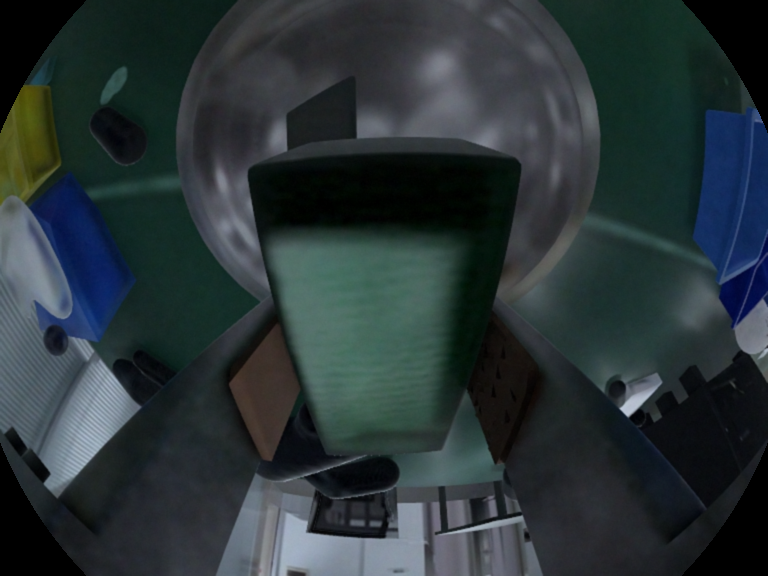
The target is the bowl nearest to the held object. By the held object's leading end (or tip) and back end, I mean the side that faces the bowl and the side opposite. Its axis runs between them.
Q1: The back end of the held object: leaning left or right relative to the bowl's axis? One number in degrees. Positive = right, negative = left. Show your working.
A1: Leading end at [384, 286]
30 mm back along its center line: [383, 347]
If it were straight, that would be at [383, 352]
The difference has a component of 0.6 px right
At about 3.64 px/mm, that's 0.6 / 3.64 = 0.2 mm
Its back end leans asin(0.2 / 30) = 0° that way
Answer: 0

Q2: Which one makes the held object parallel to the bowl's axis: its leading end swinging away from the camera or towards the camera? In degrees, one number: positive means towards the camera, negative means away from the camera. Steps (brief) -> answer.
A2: Leading end at [384, 286]
30 mm back along its center line: [383, 347]
If it were straight, that would be at [383, 352]
The difference has a component of 4.5 px towards the camera
At about 2.33 px/mm, that's 4.5 / 2.33 = 1.9 mm
Its back end leans asin(1.9 / 30) = 4° that way, so its leading end points away from the camera
Answer: 4

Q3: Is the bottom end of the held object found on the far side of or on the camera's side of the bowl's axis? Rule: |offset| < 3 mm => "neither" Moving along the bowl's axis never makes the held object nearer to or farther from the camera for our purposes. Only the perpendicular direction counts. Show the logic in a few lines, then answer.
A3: Leading end at [384, 286], bowl at [387, 175]
Gap along the axis ≈ 28.2 mm
Pushed straight in, it lands at [385, 247]
Its miss has a component of 73.0 px away from the camera
Scale that way ≈ 2.24 px/mm
Offset = 73.0 / 2.24 = 32.6 mm
Answer: Far side
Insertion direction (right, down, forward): [0.01, -0.61, 0.79]
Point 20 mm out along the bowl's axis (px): [387, 190]
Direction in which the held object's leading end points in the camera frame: [0.01, -0.55, 0.83]
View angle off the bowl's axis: 15°
